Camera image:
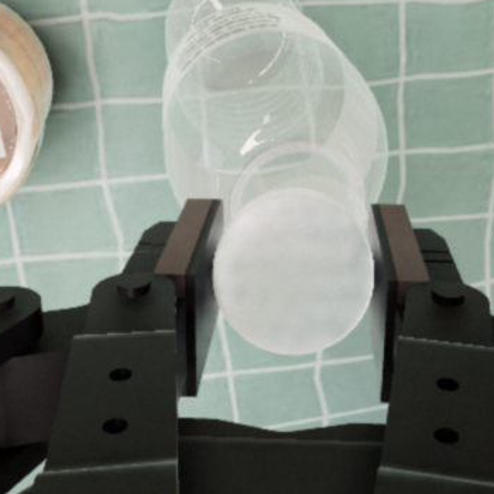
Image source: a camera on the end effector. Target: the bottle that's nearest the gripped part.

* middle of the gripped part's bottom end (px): [293, 262]
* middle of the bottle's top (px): [308, 233]
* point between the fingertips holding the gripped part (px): [294, 259]
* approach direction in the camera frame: [-0.16, -0.34, 0.93]
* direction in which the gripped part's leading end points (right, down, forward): [0.00, -0.03, 1.00]
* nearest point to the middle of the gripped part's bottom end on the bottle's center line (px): [315, 251]
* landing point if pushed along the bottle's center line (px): [288, 244]
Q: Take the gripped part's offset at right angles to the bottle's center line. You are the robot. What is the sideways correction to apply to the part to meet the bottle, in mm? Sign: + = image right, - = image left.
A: +4.7 mm
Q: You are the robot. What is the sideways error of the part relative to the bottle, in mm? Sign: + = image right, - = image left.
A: -4.7 mm
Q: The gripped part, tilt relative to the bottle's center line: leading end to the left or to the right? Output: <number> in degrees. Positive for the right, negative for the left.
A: 3
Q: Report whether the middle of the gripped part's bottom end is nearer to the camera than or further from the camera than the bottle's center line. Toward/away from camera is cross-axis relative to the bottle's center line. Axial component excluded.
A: further
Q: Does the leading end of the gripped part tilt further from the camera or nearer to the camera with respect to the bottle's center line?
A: further
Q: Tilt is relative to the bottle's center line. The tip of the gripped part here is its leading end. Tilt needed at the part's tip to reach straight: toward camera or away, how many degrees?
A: Toward, 20°
